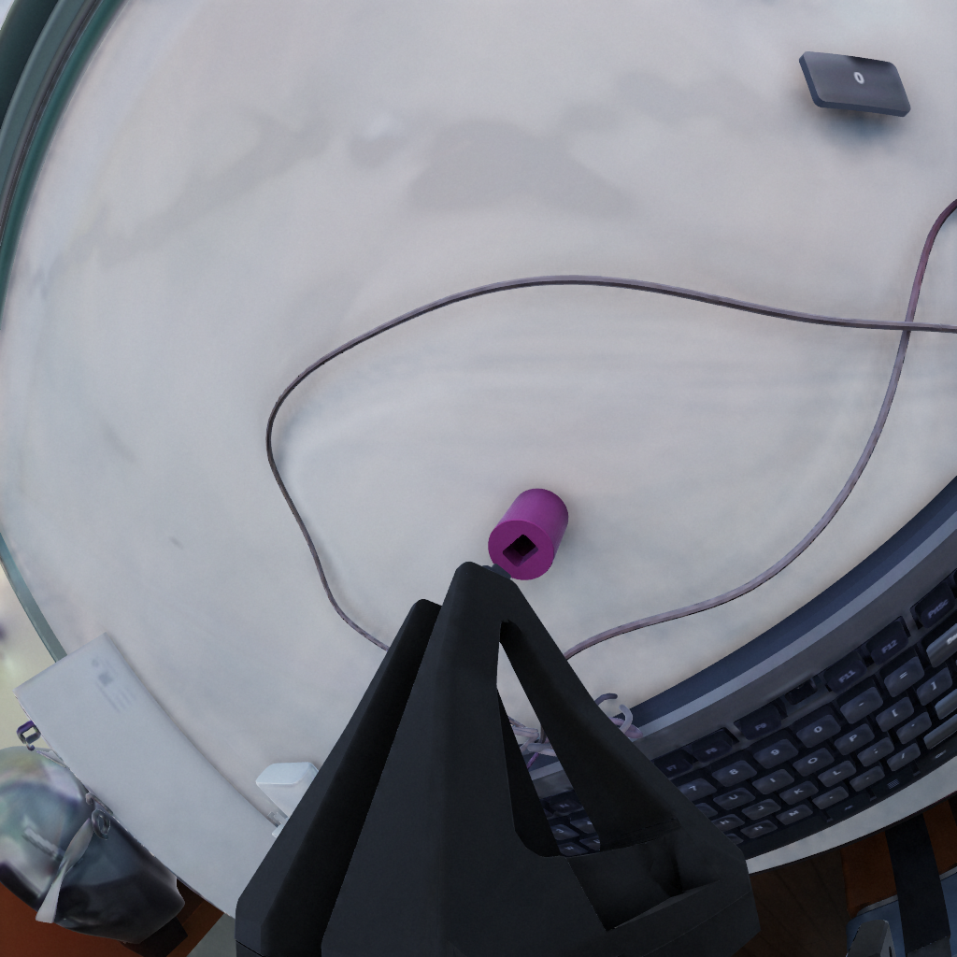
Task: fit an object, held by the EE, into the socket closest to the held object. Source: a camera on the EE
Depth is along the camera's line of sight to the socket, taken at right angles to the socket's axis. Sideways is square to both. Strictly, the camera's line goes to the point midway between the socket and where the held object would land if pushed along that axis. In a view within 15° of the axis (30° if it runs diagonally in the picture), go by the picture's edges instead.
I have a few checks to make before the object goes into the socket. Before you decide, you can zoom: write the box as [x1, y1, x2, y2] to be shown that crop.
[440, 480, 570, 610]
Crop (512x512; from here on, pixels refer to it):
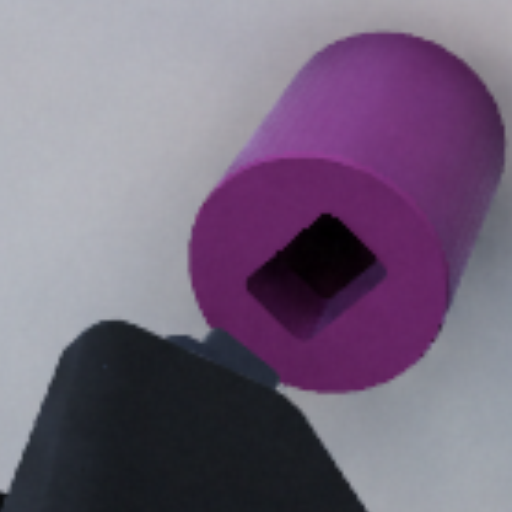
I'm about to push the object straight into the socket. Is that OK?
Not yet. Roll the object 7° clockwise, as seen from its rear end. Shift the object 2.2 mm right and 3.6 mm farther from the camera. Then push it straight in.
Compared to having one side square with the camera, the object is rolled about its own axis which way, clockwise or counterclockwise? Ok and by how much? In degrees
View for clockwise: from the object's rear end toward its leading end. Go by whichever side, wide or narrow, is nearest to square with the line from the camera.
9° clockwise
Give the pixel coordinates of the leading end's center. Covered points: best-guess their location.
x=211, y=393
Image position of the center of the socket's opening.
x=315, y=278
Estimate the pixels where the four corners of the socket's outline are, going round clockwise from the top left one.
x=240, y=284, x=328, y=209, x=392, y=273, x=302, y=345
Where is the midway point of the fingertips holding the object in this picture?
x=89, y=440
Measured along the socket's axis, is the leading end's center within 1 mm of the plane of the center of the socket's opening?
No
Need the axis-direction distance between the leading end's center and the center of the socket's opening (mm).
24.0
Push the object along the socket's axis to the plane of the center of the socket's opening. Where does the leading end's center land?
x=310, y=228
